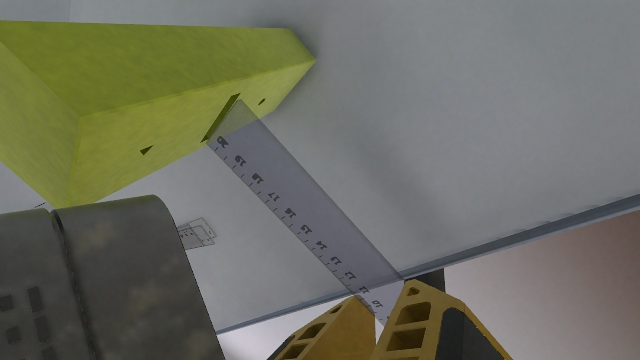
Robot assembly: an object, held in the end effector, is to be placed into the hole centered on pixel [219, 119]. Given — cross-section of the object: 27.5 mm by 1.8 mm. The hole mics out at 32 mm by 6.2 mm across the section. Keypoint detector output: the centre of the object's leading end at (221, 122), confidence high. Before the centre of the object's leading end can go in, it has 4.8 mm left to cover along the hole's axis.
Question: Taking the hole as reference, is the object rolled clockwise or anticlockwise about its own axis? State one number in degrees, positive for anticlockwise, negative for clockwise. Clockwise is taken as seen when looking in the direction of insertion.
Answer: -0.5
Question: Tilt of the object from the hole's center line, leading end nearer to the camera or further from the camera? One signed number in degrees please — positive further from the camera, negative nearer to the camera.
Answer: -1.2
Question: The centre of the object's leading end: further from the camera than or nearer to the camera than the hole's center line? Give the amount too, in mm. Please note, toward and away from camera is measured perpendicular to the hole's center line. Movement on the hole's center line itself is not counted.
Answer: Nearer, 12 mm
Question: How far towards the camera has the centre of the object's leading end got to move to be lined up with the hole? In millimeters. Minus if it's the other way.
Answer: -12
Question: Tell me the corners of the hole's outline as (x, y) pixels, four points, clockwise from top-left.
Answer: (231, 95), (241, 92), (209, 138), (199, 143)
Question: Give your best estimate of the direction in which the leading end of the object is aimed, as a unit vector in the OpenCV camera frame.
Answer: [-0.66, -0.73, -0.17]
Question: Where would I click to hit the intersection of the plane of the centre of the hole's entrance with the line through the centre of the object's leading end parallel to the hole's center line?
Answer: (212, 112)
